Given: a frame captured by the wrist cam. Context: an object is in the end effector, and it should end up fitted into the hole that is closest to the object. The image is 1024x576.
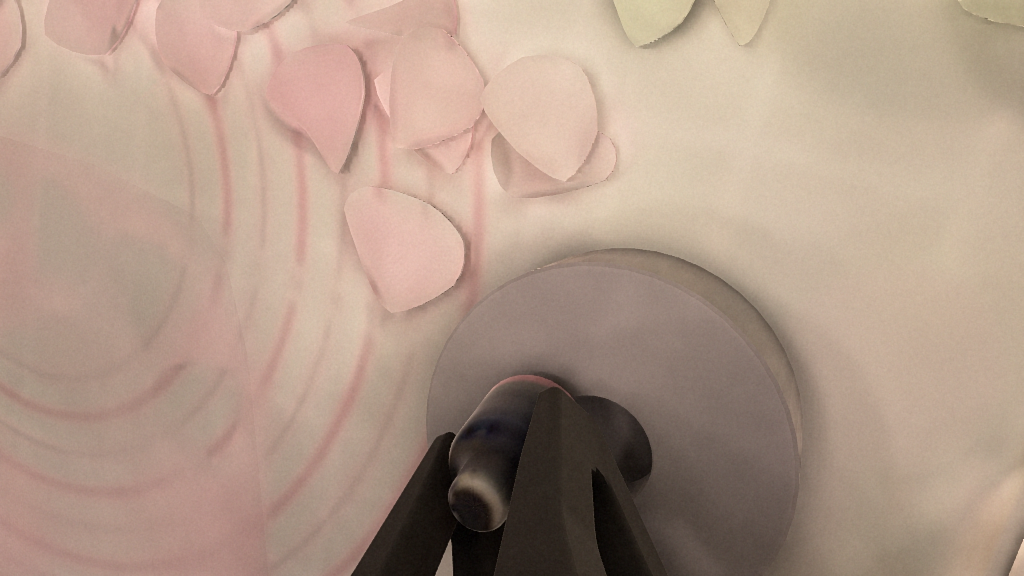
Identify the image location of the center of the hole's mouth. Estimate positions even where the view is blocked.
(593, 452)

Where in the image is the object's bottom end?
(532, 425)

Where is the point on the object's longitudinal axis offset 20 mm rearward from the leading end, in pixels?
(498, 472)

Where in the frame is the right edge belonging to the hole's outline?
(652, 462)

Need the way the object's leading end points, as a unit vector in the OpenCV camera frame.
[0.30, -0.21, 0.93]

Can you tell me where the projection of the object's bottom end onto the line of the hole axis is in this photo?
(587, 460)

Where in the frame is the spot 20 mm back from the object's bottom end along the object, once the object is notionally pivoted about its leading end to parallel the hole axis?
(488, 465)

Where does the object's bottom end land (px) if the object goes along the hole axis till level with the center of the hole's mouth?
(539, 419)

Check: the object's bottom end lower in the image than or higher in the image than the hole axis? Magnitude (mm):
5.2 mm higher

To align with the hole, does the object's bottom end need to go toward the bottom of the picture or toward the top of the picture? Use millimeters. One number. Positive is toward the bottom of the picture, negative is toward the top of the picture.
5.2

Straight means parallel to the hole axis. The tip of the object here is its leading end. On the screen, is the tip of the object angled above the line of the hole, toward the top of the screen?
Yes

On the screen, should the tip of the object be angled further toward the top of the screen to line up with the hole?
No
